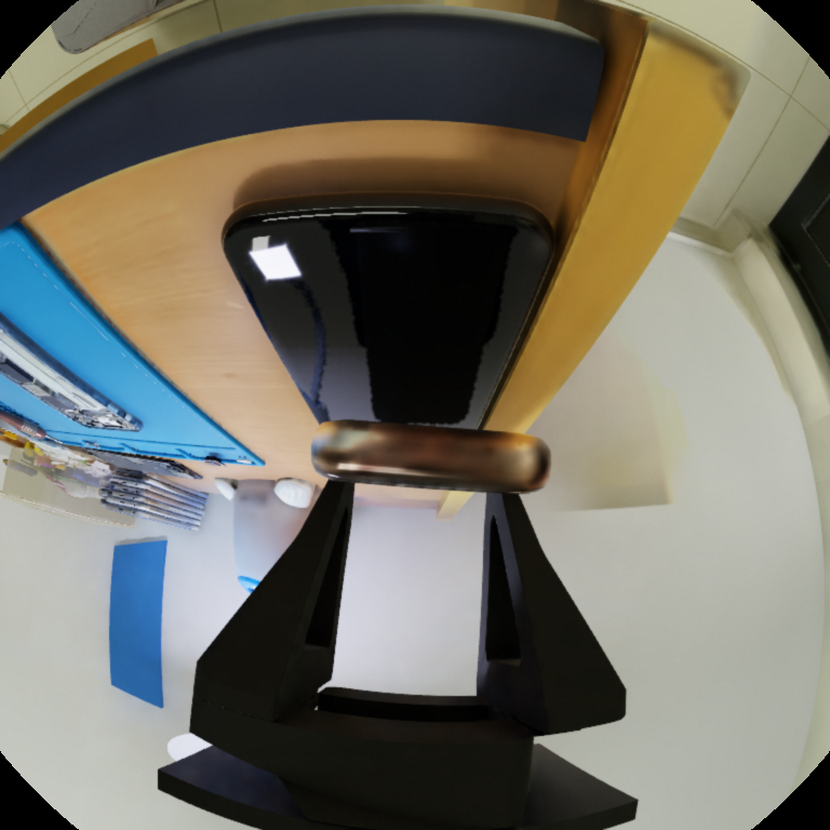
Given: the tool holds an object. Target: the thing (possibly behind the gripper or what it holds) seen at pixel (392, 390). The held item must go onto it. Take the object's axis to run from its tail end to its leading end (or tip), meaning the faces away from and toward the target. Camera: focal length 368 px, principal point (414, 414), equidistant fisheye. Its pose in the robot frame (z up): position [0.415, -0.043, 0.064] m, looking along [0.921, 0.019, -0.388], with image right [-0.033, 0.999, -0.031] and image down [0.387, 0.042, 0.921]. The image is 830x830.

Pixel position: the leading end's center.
(424, 449)
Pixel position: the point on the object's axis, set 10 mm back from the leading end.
(421, 481)
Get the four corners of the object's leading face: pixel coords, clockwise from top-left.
(312, 412), (557, 432), (465, 462), (372, 455)
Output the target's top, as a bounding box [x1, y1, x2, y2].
[205, 226, 567, 454]
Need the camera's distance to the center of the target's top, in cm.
12.3 cm
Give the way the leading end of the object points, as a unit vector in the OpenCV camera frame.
[0.08, -0.98, 0.18]
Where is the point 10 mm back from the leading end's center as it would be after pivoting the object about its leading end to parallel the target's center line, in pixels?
(423, 480)
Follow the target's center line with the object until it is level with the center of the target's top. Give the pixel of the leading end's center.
(425, 391)
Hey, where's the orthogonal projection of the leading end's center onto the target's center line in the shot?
(389, 448)
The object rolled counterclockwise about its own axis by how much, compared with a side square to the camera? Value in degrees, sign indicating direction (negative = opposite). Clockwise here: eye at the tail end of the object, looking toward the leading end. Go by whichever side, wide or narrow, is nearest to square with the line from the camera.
-2.0
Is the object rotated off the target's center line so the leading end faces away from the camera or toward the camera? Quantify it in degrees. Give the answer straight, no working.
Toward, 12.7 degrees
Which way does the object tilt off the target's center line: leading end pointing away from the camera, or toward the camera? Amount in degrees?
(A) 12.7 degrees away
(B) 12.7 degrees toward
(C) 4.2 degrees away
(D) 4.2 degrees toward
B
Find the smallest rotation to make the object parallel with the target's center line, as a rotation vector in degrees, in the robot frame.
[-2, -13, 0]
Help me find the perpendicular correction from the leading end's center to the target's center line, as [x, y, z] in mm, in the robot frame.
[0.1, -10.9, 0.0]
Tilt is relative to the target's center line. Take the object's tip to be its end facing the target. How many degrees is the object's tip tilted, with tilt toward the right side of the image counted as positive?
2.3°
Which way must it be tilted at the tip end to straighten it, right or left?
left
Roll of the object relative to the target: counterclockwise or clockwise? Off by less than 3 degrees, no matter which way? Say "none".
none
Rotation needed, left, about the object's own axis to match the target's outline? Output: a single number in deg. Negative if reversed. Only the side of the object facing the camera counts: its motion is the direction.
+0.9
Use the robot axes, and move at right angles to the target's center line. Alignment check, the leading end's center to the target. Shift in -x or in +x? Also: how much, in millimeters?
+x, 0.1 mm
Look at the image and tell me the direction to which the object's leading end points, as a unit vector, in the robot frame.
[-0.22, 0.04, -0.97]
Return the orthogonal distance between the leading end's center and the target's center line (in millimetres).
10.9 mm
